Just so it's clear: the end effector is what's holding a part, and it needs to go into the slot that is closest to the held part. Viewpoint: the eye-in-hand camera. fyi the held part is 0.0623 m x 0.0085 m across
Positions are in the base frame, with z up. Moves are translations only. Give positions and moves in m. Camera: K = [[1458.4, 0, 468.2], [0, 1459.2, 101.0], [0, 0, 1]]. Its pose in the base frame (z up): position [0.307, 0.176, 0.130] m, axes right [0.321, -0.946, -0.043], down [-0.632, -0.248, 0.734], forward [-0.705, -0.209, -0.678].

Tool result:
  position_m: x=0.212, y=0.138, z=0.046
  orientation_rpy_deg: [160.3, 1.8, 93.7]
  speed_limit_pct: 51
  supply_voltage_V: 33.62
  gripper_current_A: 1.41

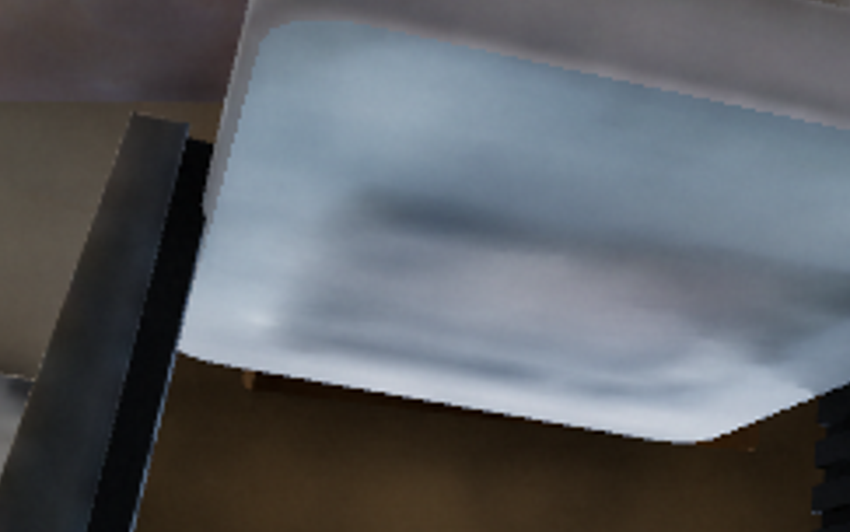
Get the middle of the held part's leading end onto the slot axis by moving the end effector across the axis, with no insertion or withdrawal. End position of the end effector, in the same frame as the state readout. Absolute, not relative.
x=0.214, y=0.130, z=0.046
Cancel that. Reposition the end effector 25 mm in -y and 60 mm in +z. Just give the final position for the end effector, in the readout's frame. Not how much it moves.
x=0.212, y=0.113, z=0.106
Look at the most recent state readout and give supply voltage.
33.62 V
